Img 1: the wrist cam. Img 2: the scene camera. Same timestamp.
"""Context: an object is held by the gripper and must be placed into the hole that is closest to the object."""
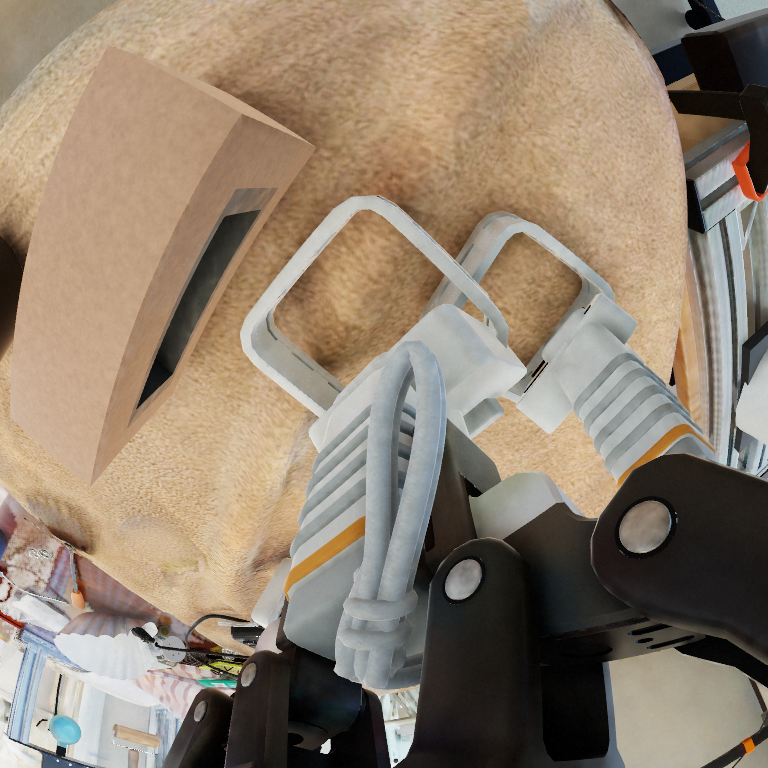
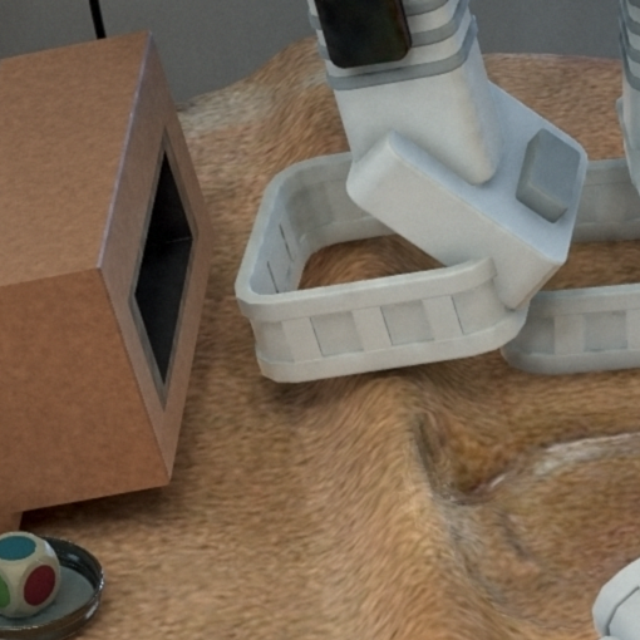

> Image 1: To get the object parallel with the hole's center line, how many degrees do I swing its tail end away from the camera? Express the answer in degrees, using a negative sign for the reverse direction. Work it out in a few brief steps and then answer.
Leading end at (296, 258)
50 mm back along its center line: (396, 346)
If it were straight, that would be at (404, 337)
The difference has a component of 0.7 px further from the camera
At about 0.66 px/mm, that's 0.7 / 0.66 = 1.1 mm
Its tail end leans asin(1.1 / 50) = 1° that way, so its leading end points nearer to the camera
Answer: -1
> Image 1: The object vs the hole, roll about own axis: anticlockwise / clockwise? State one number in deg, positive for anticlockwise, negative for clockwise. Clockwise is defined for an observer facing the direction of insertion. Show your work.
Across its leading end, its midline runs from (250, 317) to (351, 195)
Matched to the hole, that would run from (249, 317) to (351, 195)
So it's rolled about 1° anticlockwise
Answer: 1
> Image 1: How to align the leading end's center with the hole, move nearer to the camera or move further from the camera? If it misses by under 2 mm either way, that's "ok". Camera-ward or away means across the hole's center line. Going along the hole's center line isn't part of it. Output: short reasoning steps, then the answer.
Image 1: leading end at (296, 258), hole at (190, 312)
Image 2: leading end at (262, 274), hole at (164, 265)
Let g be the gap along the axis, d the offset away from image 1's camera, and s the offset downward in image 1
s ≈ -36.5 mm
In image 1 it looks 19.3 mm out along the axis: 0.97 g + 0.25 d + 0.03 s = 19.3
In image 2 it looks 7.6 mm across the axis (down is positive): 1.0 d + 0.09 s = 7.6
Solving: g = 18.2 mm, d = 10.9 mm
Answer: Nearer
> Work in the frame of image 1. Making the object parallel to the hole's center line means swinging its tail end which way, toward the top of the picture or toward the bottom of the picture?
Up
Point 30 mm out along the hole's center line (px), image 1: (260, 361)
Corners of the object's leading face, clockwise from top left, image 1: (345, 195), (356, 194), (261, 307), (236, 329)
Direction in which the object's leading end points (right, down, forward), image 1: [-0.73, -0.62, -0.27]
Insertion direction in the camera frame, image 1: [-0.79, -0.56, -0.25]
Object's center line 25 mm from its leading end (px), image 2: (348, 261)
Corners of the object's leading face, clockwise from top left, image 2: (267, 176), (294, 256), (257, 375), (230, 294)
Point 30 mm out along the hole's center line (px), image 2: (270, 245)
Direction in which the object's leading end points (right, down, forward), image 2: [-0.94, 0.14, 0.31]
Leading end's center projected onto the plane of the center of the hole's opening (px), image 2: (199, 287)
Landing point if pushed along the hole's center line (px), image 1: (256, 231)
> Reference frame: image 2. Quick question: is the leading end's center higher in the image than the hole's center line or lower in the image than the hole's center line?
Lower
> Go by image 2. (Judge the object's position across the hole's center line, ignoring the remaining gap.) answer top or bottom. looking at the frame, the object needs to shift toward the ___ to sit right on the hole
top
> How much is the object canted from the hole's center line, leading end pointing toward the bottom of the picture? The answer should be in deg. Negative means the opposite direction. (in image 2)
-2
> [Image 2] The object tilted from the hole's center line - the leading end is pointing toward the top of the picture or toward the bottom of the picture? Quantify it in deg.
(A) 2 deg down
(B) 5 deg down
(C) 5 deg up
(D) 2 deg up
D
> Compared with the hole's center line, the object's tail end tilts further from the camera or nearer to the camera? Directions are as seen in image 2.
Nearer
